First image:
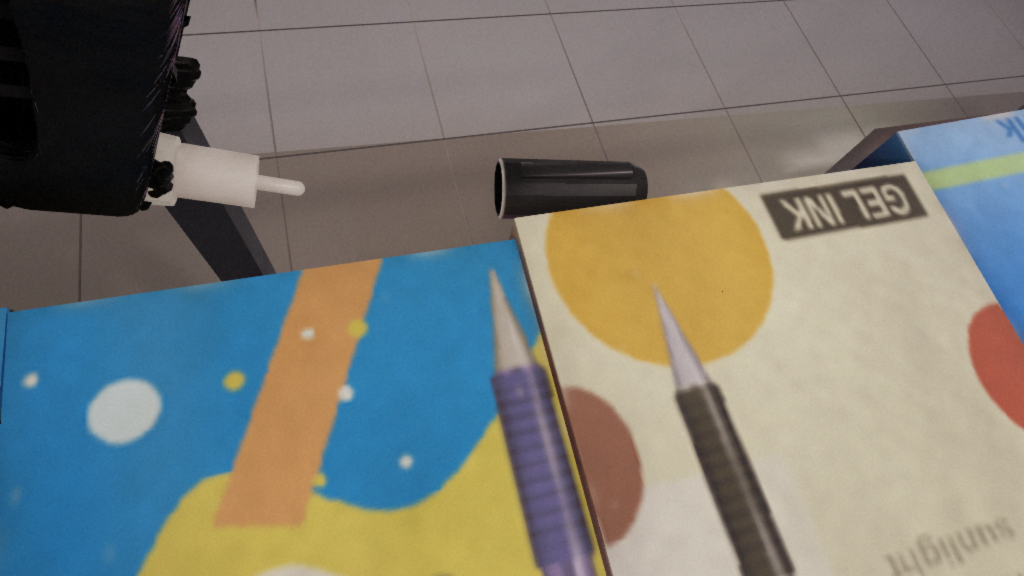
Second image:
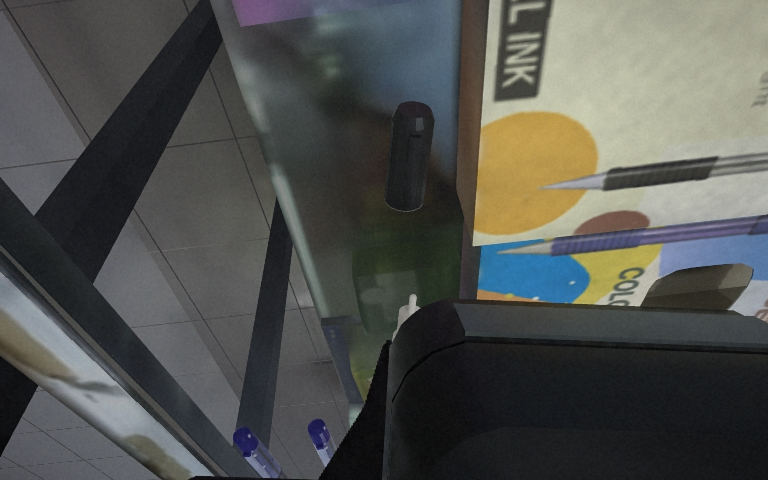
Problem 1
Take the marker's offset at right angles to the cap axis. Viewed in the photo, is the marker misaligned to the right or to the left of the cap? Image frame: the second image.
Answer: Right
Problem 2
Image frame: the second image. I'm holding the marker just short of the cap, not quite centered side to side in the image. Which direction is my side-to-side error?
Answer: Rightward.
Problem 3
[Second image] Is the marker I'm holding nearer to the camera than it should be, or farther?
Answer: It's nearer than it should be.
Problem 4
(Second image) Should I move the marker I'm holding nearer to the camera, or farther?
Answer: I should move it farther.
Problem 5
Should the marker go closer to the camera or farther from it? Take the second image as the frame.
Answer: Farther
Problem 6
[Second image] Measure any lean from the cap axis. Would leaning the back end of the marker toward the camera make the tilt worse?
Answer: Yes
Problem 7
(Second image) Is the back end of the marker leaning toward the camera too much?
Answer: Yes
